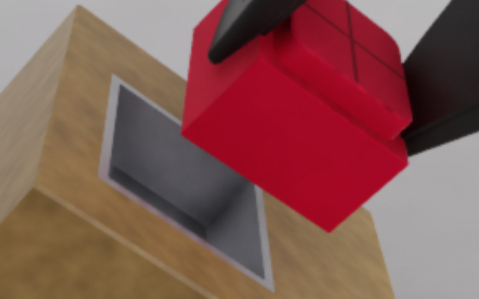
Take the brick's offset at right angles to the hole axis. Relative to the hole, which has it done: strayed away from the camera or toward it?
away

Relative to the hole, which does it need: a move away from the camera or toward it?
toward

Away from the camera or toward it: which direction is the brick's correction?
Toward the camera.

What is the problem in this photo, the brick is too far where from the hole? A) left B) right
B

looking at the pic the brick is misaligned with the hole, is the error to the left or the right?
to the right

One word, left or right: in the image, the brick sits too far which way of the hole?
right

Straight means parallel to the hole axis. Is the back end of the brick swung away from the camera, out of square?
No

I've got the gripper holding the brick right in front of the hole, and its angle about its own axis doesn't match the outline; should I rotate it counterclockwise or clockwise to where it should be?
Rotate it 1.9° clockwise.
